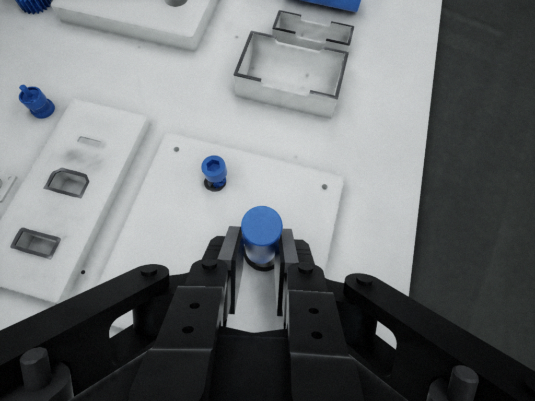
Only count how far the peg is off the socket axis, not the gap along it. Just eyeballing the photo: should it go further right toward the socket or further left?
It should go further right.
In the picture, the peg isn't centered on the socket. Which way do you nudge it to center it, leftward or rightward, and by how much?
Rightward, 2.0 mm
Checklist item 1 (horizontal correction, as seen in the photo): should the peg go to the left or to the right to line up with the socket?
Right
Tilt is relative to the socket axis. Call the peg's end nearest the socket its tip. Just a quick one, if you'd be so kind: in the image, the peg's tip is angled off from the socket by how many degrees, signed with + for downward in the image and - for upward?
-4°
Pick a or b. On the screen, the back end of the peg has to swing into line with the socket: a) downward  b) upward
b
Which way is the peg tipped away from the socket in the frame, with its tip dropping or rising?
rising
